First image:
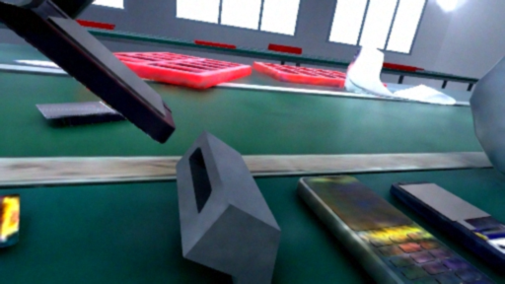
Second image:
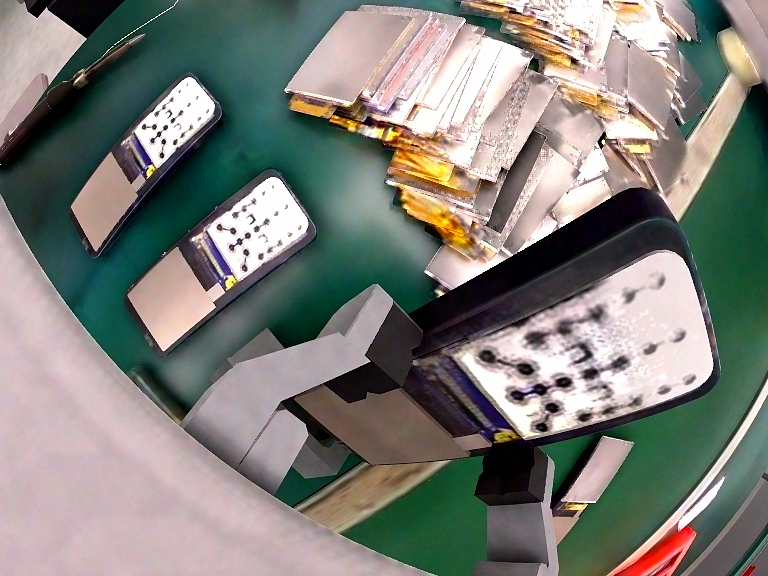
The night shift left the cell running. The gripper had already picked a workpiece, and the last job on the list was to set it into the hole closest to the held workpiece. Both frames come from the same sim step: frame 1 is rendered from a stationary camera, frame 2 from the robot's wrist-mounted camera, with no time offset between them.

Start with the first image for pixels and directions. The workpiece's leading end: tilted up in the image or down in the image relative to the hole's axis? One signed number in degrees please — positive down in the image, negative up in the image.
7.5
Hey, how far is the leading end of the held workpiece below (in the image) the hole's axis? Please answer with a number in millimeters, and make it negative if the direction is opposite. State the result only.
-14
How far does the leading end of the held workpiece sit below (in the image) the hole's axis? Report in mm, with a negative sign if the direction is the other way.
-14
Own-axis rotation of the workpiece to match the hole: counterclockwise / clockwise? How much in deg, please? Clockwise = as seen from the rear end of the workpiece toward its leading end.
Clockwise, 5.5 degrees
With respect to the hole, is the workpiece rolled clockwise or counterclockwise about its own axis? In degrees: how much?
Counterclockwise, 5.5 degrees
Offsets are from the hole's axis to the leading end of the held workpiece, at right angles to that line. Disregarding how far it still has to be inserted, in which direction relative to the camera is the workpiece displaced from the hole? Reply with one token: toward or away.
away
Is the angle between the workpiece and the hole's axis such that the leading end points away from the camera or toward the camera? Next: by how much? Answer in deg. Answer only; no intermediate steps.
Away, 2.6 degrees
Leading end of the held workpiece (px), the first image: (167, 123)
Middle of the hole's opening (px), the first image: (199, 174)
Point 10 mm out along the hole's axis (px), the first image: (182, 165)
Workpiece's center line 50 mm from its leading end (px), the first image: (70, 42)
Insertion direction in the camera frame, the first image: [0.71, 0.51, 0.48]
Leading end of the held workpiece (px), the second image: (328, 424)
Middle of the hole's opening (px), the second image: (297, 406)
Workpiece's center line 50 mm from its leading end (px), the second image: (414, 405)
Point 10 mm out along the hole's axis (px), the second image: (308, 401)
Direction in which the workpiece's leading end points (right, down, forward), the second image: [-0.63, 0.42, 0.66]
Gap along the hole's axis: 26 mm
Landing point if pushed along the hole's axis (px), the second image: (296, 434)
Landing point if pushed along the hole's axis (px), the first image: (210, 150)
